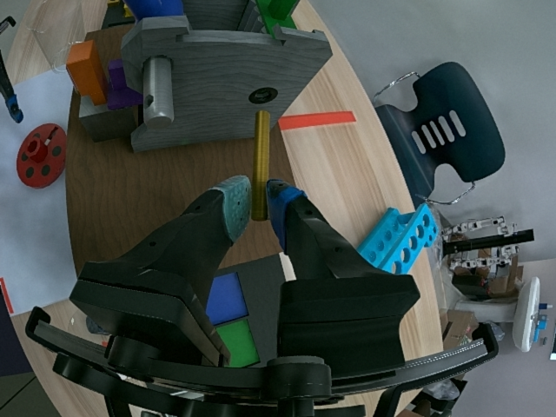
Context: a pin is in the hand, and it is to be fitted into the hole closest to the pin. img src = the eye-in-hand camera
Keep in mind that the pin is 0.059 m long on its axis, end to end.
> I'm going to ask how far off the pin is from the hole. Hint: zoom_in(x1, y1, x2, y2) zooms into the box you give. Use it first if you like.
zoom_in(200, 60, 310, 170)
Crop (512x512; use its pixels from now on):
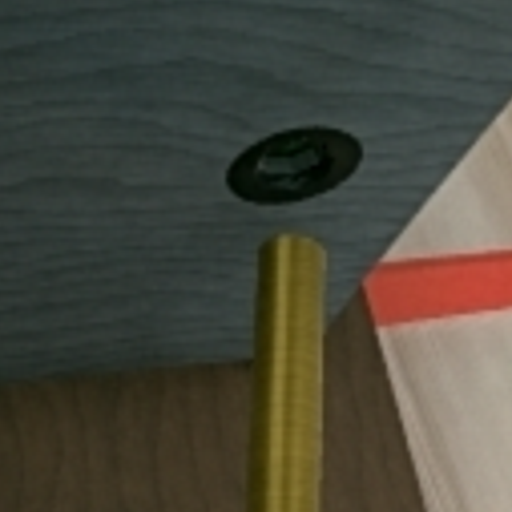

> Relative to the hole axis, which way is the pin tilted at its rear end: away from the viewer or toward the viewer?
toward

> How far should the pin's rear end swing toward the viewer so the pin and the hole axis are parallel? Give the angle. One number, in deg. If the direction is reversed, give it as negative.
-7.9

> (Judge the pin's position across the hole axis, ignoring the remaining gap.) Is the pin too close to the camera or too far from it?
Too close
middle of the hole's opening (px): (295, 166)
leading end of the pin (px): (291, 250)
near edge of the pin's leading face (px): (287, 231)
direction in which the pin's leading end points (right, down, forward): [0.00, -0.98, 0.22]
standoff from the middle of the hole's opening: 14.7 mm
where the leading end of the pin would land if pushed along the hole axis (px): (268, 152)
